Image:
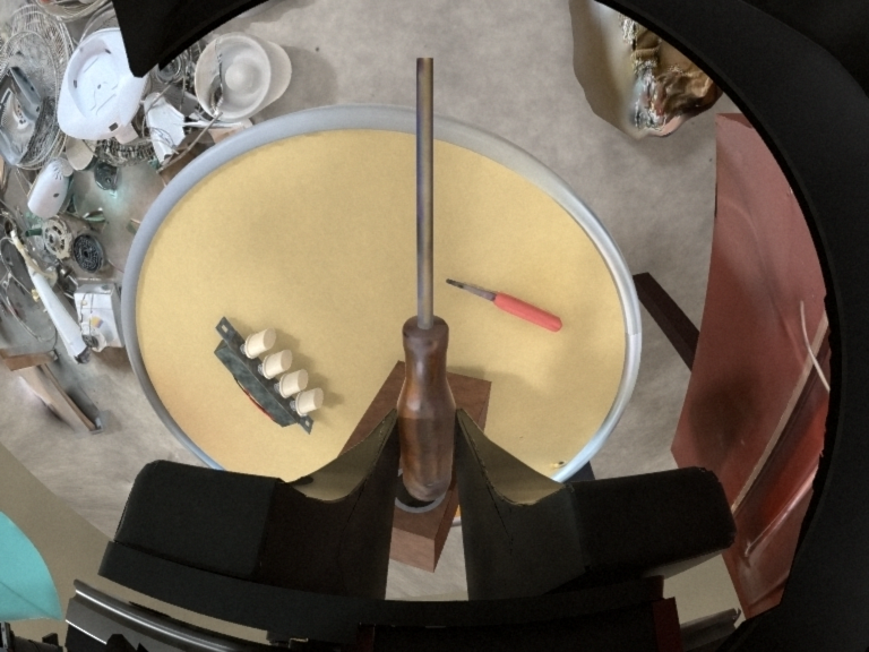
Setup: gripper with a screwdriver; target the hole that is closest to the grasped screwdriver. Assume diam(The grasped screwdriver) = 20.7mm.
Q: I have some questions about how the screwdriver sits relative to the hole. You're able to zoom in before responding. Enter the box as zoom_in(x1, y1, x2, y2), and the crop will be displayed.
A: zoom_in(320, 330, 560, 570)
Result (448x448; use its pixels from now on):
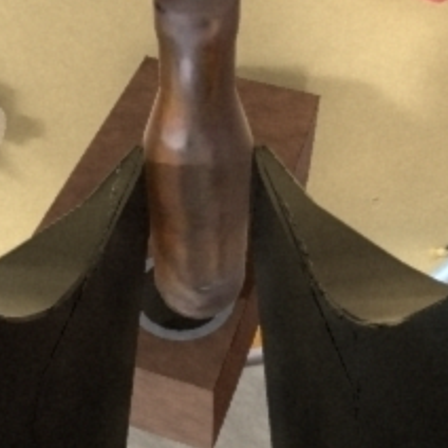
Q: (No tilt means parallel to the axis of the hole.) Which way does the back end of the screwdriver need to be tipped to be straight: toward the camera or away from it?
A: The back end needs to be tipped toward the camera.
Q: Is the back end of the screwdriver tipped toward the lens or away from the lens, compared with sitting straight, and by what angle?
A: Away from the lens, 2°
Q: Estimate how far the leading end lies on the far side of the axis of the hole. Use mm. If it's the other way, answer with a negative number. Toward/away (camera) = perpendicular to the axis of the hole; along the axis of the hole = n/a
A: -2
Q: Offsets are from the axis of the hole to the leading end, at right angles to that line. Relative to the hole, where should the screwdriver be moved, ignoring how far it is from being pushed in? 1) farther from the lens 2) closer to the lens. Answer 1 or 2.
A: 1
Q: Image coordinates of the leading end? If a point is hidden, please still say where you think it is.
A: (199, 289)
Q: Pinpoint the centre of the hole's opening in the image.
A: (181, 293)
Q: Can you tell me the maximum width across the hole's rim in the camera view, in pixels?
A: 88 px
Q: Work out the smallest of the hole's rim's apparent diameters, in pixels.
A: 73 px
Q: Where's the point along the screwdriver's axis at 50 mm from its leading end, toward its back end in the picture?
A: (198, 142)
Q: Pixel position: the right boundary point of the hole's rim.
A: (225, 292)
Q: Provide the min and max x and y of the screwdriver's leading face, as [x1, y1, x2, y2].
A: [161, 259, 237, 321]
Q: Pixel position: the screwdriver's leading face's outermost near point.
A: (200, 321)
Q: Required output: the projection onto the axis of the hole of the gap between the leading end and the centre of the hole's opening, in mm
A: 5 mm
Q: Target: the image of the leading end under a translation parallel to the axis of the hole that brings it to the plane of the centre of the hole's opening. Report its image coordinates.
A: (199, 300)
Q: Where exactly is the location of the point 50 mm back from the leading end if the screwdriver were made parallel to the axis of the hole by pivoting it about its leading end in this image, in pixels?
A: (198, 150)
